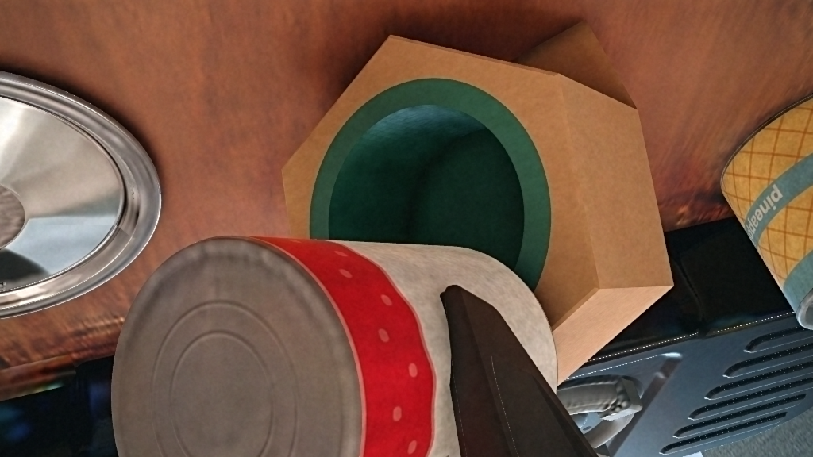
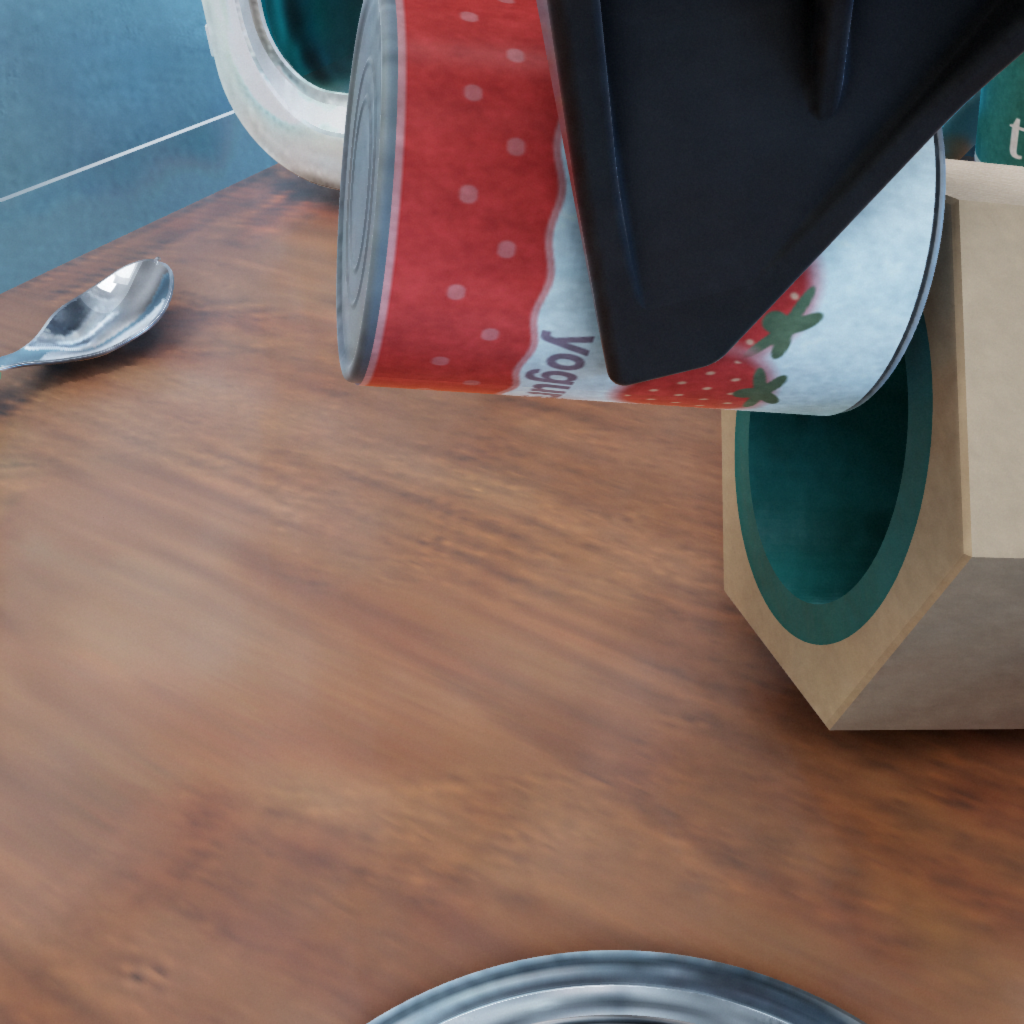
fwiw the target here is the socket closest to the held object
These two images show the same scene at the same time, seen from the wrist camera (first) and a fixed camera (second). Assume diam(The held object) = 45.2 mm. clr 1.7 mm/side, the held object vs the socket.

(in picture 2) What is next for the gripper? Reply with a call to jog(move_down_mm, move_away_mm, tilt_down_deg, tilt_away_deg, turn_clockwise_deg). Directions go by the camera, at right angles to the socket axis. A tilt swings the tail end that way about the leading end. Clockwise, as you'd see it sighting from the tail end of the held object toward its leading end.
jog(25.7, 16.5, 1, 0, 0)
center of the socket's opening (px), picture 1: (418, 221)
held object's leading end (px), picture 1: (451, 363)
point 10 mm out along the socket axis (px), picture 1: (391, 218)
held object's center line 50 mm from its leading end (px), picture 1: (275, 395)
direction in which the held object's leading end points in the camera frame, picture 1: [0.55, 0.04, 0.83]
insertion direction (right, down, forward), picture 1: [0.56, 0.04, 0.83]
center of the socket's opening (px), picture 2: (818, 430)
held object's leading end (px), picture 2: (850, 234)
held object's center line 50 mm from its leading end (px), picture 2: (453, 194)
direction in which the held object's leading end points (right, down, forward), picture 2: [0.97, 0.05, 0.22]
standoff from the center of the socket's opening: 6.3 mm
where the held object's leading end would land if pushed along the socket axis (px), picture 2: (896, 238)
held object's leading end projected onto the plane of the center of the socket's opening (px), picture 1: (467, 360)
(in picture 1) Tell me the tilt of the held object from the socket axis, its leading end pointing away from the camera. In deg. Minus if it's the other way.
1
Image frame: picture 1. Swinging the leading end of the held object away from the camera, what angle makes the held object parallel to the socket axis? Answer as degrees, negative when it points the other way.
-1
